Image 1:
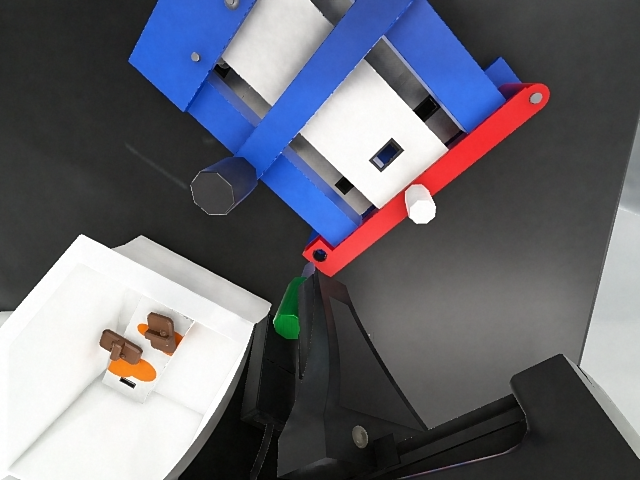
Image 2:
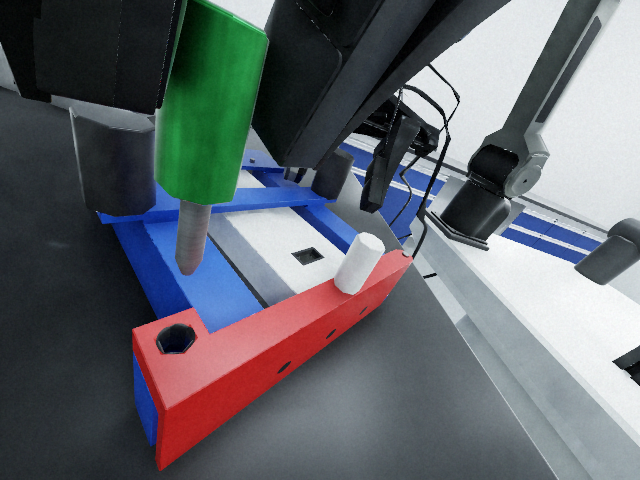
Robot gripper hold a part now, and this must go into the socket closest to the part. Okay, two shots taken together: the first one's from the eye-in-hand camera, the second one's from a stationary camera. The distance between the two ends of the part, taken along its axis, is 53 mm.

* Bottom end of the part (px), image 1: (311, 263)
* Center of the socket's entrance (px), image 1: (319, 255)
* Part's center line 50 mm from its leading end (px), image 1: (291, 322)
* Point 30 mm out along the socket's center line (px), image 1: (310, 282)
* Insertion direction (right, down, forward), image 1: [0.16, -0.44, 0.88]
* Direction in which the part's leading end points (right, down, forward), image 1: [0.15, -0.45, 0.88]
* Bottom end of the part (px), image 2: (187, 272)
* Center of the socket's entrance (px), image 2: (176, 338)
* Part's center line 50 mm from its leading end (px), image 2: (218, 35)
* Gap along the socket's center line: 19.5 mm
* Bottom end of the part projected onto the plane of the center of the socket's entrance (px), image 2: (181, 320)
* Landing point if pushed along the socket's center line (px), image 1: (317, 247)
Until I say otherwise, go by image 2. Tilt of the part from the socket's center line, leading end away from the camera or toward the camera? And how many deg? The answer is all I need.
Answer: Away, 1 deg
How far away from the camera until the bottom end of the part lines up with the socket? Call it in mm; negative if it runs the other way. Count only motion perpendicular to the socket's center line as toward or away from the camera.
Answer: -5.7
